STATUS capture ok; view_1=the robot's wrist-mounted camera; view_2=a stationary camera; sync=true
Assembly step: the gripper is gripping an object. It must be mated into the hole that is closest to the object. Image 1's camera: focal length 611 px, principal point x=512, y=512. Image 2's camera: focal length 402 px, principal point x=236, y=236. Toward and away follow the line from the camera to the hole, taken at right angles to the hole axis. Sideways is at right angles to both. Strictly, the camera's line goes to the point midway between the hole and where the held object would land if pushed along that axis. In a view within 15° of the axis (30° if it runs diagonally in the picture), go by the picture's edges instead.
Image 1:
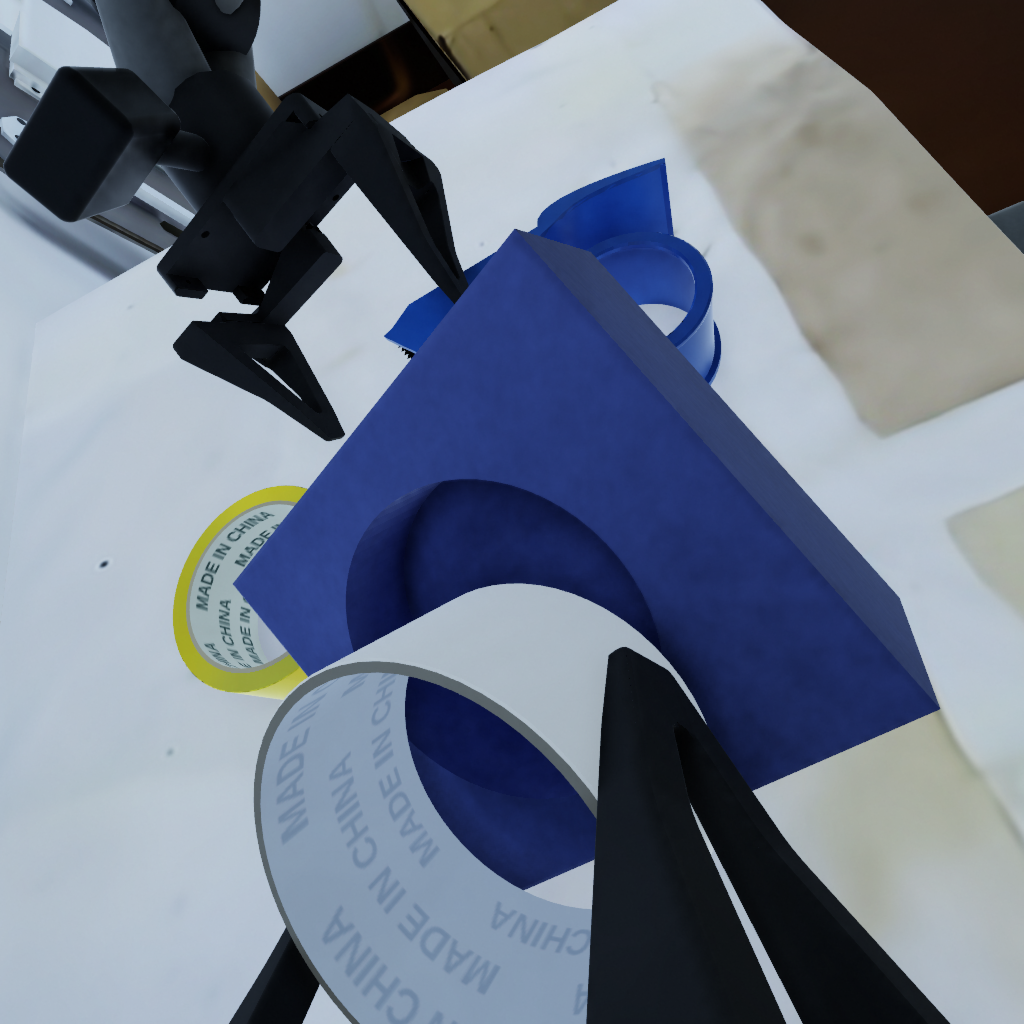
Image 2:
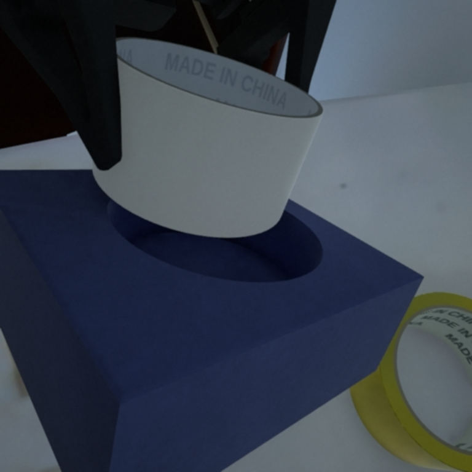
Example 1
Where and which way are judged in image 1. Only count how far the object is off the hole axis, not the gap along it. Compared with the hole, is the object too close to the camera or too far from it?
Too far
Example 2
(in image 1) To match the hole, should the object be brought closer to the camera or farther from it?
Closer
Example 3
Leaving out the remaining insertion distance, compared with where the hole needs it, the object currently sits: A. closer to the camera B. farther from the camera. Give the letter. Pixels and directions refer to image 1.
B
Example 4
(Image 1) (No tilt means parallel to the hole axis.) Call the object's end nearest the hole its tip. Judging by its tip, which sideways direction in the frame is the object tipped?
Right
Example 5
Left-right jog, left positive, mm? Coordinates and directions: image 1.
24 mm
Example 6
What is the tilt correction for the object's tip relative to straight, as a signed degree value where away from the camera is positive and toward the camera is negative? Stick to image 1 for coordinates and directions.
-4°
